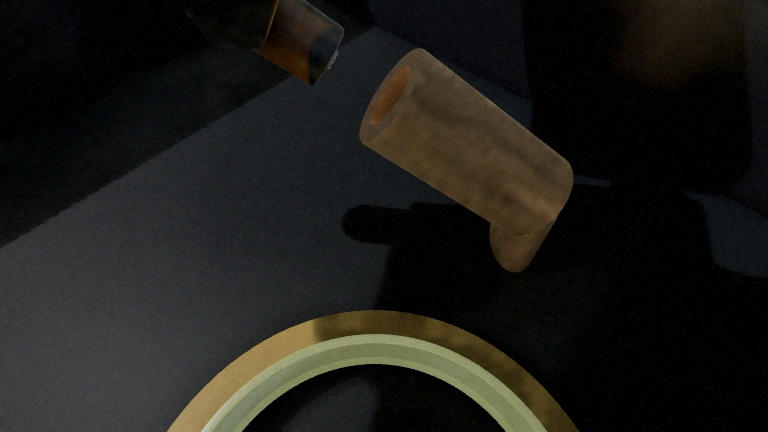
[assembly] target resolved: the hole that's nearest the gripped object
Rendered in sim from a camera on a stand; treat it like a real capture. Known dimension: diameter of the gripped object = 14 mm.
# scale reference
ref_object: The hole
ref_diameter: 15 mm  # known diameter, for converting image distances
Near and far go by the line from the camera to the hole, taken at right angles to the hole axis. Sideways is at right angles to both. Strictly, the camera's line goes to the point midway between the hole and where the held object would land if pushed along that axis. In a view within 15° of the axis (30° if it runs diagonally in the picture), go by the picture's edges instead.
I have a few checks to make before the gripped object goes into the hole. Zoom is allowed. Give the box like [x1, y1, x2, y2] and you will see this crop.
[230, 0, 420, 190]
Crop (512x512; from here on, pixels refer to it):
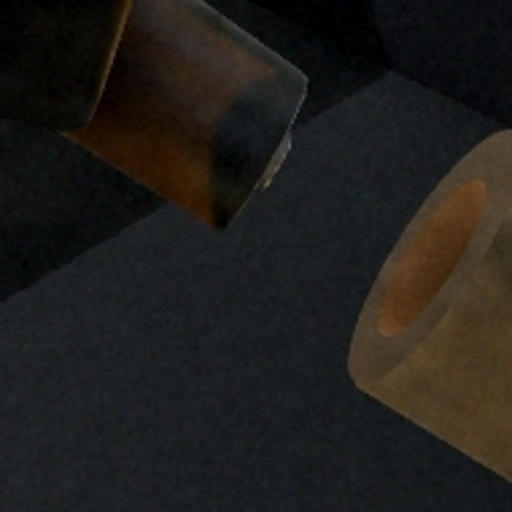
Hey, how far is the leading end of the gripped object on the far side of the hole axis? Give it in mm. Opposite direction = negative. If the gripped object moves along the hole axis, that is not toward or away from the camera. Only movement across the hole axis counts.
+1.5
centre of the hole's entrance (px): (429, 258)
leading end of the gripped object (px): (277, 165)
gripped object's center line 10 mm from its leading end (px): (166, 91)
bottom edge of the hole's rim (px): (381, 333)
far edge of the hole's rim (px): (410, 245)
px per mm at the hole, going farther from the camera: 3.3
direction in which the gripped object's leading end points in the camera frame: [0.82, 0.44, 0.36]
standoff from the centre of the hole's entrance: 14.4 mm
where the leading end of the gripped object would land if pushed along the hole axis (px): (420, 263)
